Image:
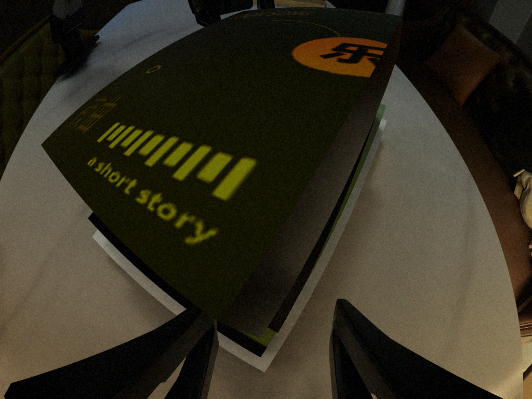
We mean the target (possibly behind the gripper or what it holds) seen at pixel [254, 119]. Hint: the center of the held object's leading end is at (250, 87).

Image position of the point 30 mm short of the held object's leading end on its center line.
(239, 42)

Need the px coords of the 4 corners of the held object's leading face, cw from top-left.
(69, 177), (249, 37), (399, 51), (260, 338)

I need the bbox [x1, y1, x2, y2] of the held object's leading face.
[69, 37, 399, 338]

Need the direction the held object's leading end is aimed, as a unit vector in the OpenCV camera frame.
[0.17, 0.59, 0.79]

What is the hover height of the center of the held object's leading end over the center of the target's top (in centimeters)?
2.7 cm

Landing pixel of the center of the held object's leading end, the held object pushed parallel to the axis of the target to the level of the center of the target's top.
(251, 119)

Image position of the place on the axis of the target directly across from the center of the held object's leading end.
(253, 87)

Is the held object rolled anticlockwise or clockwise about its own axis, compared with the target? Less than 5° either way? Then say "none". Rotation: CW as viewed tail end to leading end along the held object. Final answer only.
none

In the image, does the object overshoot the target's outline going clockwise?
Yes.

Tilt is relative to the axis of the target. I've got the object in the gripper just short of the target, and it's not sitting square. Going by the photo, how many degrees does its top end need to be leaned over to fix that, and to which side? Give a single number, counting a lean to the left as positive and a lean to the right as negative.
-10°

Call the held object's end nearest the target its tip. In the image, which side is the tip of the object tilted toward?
Right

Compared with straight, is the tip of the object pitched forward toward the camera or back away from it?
The tip is pitched forward toward the camera.

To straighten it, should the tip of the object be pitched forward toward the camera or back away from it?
The tip should be pitched back away from the camera.
